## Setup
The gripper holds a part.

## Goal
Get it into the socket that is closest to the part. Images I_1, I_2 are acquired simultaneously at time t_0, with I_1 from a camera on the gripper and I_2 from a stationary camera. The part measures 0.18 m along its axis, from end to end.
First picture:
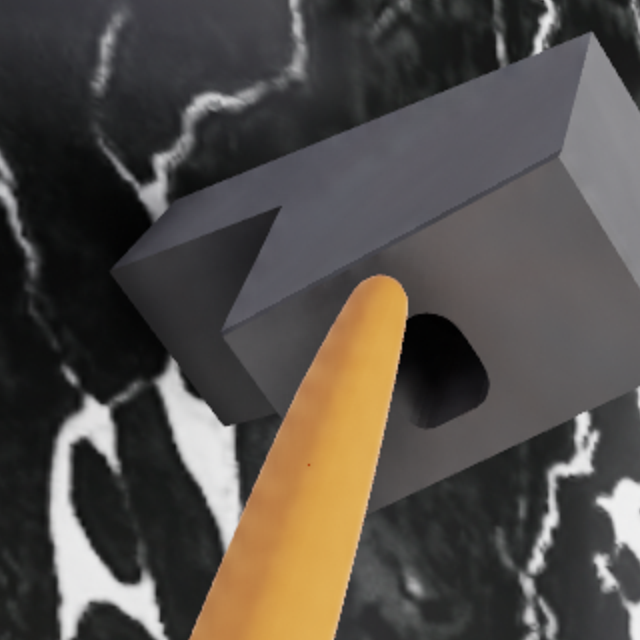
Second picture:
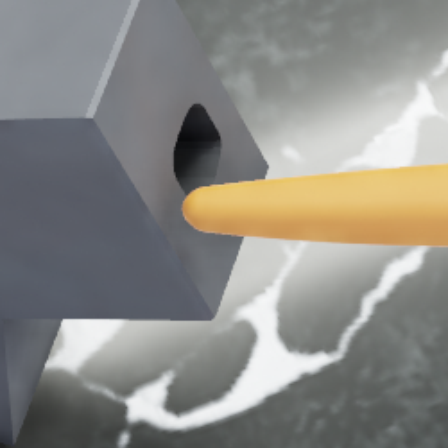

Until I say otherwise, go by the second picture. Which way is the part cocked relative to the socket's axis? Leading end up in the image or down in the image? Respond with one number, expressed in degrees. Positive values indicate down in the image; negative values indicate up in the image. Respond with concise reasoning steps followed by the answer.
Leading end at [183, 209]
20 mm back along its center line: [383, 204]
If it were straight, that would be at [371, 208]
The difference has a component of 3.2 px up in the image
At about 10.66 px/mm, that's 3.2 / 10.66 = 0.3 mm
Its rear end leans asin(0.3 / 20) = 1° that way, so its leading end points down in the image
Answer: 1

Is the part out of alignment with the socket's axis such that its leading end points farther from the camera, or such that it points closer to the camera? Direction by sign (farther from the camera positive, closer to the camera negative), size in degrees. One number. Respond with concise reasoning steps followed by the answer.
If it were straight, the part would be seen about 62° from end-on
It's seen about 71° from end-on
Its rear end leans 71 - 62 = 9° farther from the camera, so its leading end points closer to the camera
Answer: -9

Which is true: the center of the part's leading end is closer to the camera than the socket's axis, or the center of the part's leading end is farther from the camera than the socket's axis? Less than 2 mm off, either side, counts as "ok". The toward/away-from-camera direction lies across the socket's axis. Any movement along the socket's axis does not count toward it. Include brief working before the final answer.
The second picture: leading end at [183, 209], socket at [198, 156]
The first picture: leading end at [386, 285], socket at [425, 372]
Let g be the gap along the axis, d the offset away from the second picture's camera, and s the offset downward in the second picture
s ≈ 5.2 mm
In the second picture it looks -1.5 mm out along the axis: 0.88 g + 0.47 d = -1.5
In the first picture it looks -5.3 mm out along the axis: 0.5 g + 0.87 d - 0.04 s = -5.3
Solving: g = 2.1 mm, d = -7.0 mm
Answer: closer
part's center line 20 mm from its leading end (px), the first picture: [329, 453]
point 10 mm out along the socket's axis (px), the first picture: [405, 436]
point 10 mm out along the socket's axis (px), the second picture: [288, 154]
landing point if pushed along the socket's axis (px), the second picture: [164, 209]
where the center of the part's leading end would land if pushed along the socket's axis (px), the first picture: [390, 273]

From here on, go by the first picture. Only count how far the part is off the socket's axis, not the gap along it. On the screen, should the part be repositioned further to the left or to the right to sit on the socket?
It should be repositioned further to the right.
